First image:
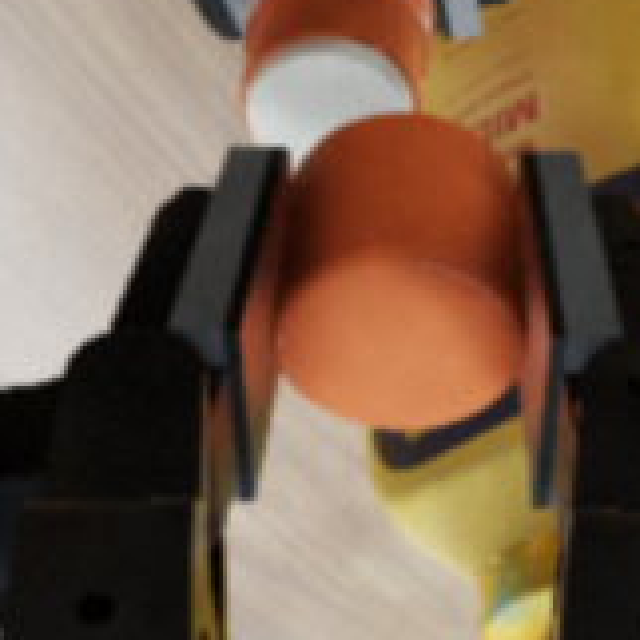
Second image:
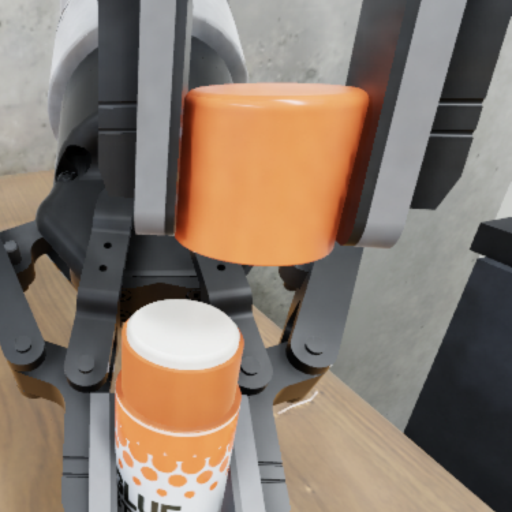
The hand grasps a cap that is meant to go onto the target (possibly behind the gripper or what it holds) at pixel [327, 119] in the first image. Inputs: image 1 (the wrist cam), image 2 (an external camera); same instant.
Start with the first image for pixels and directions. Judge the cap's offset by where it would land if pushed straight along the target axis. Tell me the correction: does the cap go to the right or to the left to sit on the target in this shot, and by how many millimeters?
To the left, 10.7 millimeters
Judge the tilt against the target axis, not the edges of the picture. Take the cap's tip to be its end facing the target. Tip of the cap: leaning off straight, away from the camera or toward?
Away
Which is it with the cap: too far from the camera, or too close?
Too close to the camera, 2.7 mm.
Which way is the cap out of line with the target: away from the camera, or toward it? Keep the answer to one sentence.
It is out of line toward the camera.
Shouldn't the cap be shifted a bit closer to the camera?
No
